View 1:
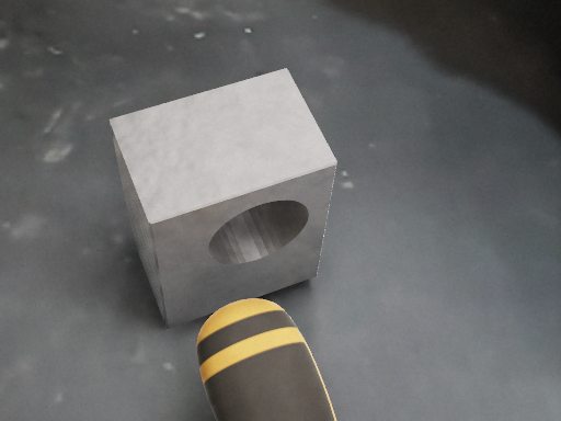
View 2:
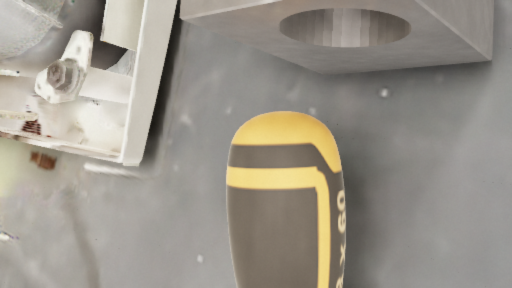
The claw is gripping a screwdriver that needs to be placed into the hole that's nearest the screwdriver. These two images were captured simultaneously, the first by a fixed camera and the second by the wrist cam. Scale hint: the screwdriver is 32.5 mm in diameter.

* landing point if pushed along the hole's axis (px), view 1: (207, 247)
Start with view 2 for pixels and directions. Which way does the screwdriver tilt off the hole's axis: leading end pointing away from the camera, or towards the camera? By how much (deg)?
towards, 8 degrees
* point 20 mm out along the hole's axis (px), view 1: (283, 286)
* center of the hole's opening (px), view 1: (258, 233)
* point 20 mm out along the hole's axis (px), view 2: (339, 106)
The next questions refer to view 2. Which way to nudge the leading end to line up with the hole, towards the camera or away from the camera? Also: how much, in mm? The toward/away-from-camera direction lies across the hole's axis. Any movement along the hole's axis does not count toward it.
towards, 7.7 mm
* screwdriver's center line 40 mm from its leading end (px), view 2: (286, 256)
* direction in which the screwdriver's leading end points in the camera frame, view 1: [-0.37, -0.87, 0.33]
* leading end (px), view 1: (232, 305)
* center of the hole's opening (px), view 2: (343, 29)
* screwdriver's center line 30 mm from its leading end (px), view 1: (268, 401)
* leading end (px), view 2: (281, 111)
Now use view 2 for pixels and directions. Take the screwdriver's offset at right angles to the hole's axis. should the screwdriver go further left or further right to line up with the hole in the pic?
further right
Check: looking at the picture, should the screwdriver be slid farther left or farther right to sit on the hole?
Farther right
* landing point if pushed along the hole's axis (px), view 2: (285, 36)
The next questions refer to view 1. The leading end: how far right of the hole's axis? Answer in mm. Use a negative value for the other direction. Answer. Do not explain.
-16.3
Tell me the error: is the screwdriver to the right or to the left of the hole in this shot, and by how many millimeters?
To the left, 16.3 millimeters
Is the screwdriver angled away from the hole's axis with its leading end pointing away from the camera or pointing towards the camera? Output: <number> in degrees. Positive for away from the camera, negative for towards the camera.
-9
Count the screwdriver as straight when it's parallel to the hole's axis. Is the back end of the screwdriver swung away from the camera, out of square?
Yes
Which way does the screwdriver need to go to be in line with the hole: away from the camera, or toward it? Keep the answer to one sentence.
It needs to go away from the camera.
